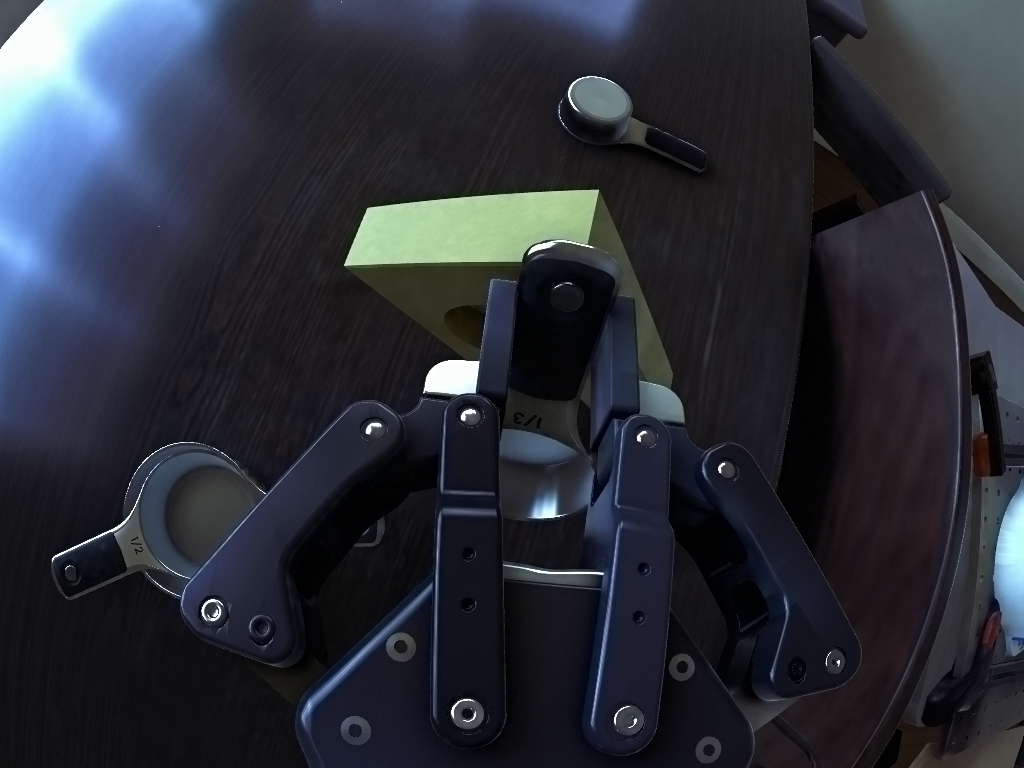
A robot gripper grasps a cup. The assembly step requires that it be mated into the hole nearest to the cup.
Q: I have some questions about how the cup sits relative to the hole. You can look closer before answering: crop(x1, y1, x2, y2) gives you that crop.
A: crop(370, 240, 740, 610)
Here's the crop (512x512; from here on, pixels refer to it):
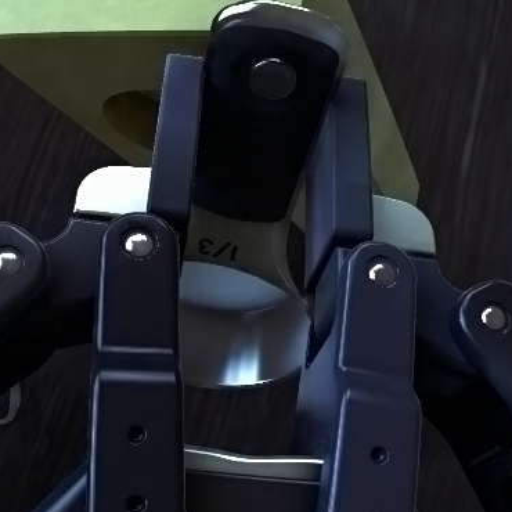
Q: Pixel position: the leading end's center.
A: [217, 252]
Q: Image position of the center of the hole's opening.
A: [202, 136]
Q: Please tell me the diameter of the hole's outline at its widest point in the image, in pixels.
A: 208 px
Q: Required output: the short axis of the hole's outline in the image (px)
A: 69 px
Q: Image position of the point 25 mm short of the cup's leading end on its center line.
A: [203, 324]
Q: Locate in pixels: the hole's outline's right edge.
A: [303, 162]
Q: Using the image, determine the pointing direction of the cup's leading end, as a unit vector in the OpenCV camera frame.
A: [0.17, -0.73, 0.67]
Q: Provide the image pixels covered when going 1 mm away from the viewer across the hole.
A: 1.1
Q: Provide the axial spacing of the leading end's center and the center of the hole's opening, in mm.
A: 33.6 mm
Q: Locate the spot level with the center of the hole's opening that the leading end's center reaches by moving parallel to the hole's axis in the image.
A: [242, 146]
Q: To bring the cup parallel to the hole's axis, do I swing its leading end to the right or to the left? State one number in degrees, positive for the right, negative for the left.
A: 1
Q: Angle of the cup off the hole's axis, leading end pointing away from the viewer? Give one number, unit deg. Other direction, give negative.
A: 28
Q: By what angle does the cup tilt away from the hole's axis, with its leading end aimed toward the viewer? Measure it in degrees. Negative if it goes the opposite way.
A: -28
